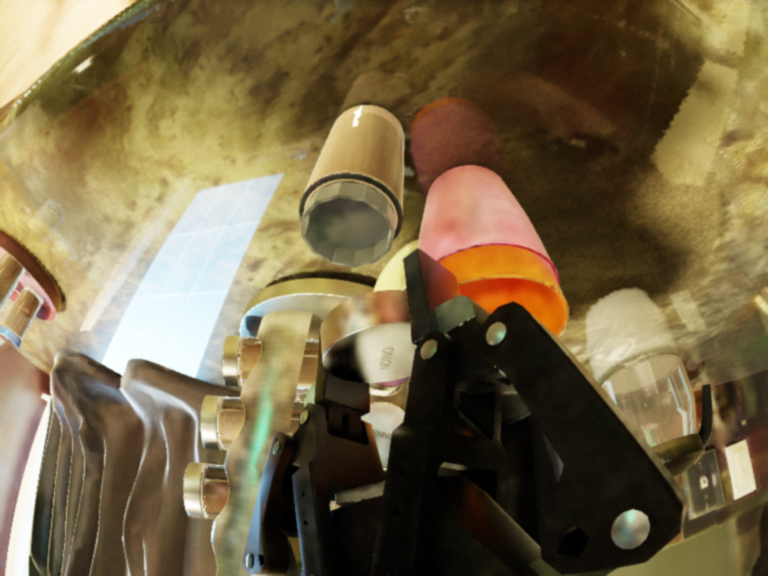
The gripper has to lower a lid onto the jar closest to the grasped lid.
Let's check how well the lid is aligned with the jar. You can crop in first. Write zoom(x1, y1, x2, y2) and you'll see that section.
zoom(240, 150, 510, 420)
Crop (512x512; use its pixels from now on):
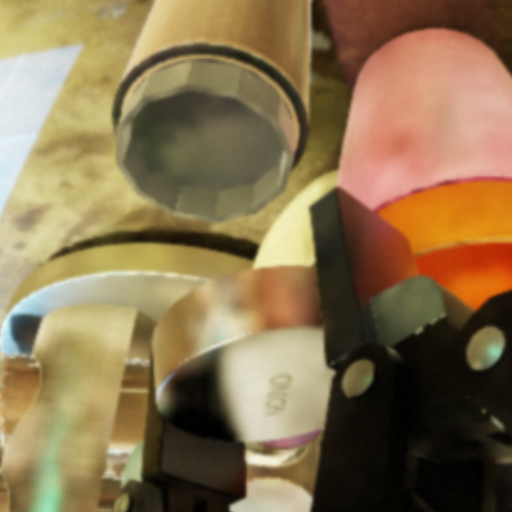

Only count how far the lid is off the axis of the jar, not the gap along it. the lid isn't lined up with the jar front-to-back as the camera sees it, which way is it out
back, away from the camera

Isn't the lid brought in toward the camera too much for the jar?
No

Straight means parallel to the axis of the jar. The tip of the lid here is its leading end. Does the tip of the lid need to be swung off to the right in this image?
Yes.

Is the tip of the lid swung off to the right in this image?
No.

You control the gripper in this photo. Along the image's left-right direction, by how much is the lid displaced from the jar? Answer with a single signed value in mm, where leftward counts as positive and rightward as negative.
-17.0 mm

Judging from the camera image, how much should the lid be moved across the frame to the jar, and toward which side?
17.0 mm toward the left
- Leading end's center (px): x=266, y=336
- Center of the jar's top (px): x=202, y=159
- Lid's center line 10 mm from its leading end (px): x=274, y=382
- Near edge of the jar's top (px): x=208, y=85
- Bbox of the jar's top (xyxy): [115, 85, 292, 222]
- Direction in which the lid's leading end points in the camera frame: [-0.16, -0.77, 0.62]
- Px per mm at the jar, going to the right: 4.8
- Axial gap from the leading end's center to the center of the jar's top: 32.0 mm
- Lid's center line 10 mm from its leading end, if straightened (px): x=263, y=381
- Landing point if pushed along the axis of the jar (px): x=275, y=215
